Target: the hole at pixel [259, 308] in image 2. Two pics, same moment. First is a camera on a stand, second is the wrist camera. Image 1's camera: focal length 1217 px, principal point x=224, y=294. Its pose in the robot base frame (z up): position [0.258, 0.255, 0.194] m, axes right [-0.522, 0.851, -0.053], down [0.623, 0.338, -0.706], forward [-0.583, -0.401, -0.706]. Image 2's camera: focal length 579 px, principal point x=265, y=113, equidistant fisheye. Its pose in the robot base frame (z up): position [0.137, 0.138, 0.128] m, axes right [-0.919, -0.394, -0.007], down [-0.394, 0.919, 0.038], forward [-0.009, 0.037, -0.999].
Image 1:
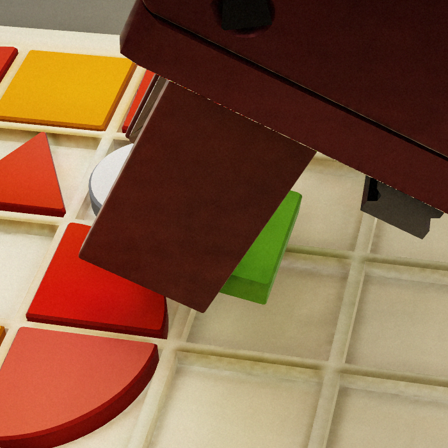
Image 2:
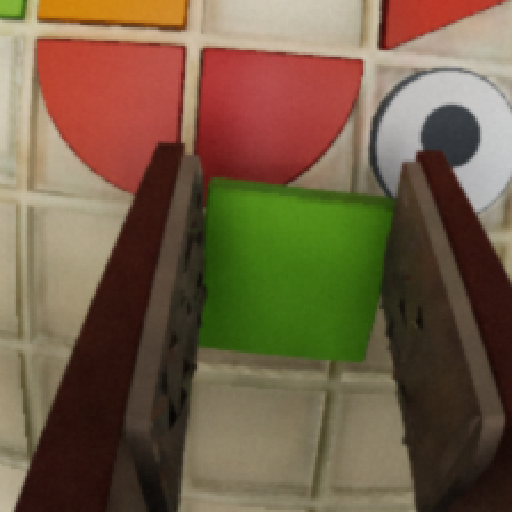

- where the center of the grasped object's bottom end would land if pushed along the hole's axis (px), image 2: x=288, y=250
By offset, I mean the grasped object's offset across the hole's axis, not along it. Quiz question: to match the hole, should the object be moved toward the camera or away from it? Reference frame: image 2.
Away from it
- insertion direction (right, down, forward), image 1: [0.05, 0.71, 0.71]
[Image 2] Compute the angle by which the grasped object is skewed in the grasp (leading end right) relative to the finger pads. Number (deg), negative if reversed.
0
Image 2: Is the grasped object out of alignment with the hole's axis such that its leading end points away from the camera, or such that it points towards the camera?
towards
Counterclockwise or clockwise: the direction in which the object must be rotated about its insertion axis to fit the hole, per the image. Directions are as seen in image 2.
counterclockwise
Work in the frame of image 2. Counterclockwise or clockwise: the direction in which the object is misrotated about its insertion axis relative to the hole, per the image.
clockwise
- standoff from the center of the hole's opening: 10.4 mm
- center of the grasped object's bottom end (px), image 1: x=213, y=236
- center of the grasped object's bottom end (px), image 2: x=290, y=269
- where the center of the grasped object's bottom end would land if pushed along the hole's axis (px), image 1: x=217, y=278
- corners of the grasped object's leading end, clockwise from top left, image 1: x=166, y=174, x=299, y=210, x=265, y=305, x=122, y=265
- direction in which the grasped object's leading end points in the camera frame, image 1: [-0.11, 0.69, 0.72]
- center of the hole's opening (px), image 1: x=268, y=299
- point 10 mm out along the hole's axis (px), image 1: x=267, y=259
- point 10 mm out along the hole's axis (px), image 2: x=259, y=331
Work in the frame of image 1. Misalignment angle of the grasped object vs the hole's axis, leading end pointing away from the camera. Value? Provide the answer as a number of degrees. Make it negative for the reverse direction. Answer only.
2
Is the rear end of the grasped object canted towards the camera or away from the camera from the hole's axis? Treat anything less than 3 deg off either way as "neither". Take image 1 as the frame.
neither
